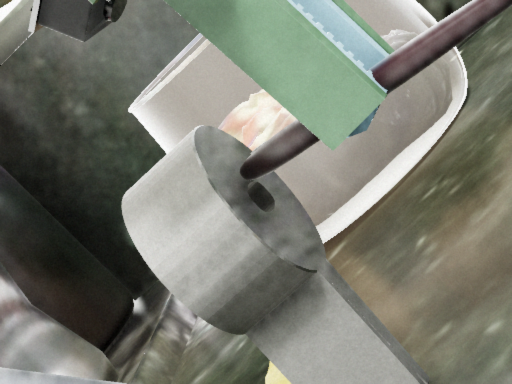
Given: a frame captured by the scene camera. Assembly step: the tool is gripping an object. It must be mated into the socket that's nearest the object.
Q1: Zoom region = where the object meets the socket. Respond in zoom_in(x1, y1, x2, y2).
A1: zoom_in(180, 80, 330, 230)
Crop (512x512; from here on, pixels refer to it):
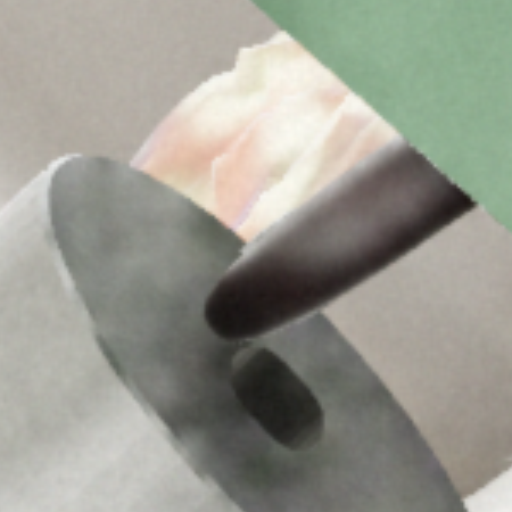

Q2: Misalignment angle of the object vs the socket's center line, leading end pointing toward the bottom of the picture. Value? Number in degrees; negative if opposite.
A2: -7

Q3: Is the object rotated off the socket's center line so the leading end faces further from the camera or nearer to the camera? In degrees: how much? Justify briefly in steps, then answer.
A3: If it were straight, the object would be seen about 72° from end-on
It's seen about 60° from end-on
Its back end leans 72 - 60 = 12° nearer to the camera, so its leading end points further from the camera
So: 12° further

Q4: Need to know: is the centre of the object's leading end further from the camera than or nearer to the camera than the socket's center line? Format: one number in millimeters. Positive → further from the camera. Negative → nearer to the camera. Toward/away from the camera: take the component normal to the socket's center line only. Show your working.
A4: Leading end at (221, 318), socket at (277, 398)
Gap along the axis ≈ 1.7 mm
Pushed straight in, it lands at (208, 330)
Its miss has a component of 5.9 px nearer to the camera
Scale that way ≈ 3.27 px/mm
Offset = 5.9 / 3.27 = 1.8 mm
So: -1.8

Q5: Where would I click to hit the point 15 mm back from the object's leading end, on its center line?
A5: (338, 237)

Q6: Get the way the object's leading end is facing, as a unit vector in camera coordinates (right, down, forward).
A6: [-0.72, 0.48, 0.50]

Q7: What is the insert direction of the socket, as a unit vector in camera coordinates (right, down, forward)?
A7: [-0.71, 0.64, 0.30]

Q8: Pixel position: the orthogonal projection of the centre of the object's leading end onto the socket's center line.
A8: (290, 386)
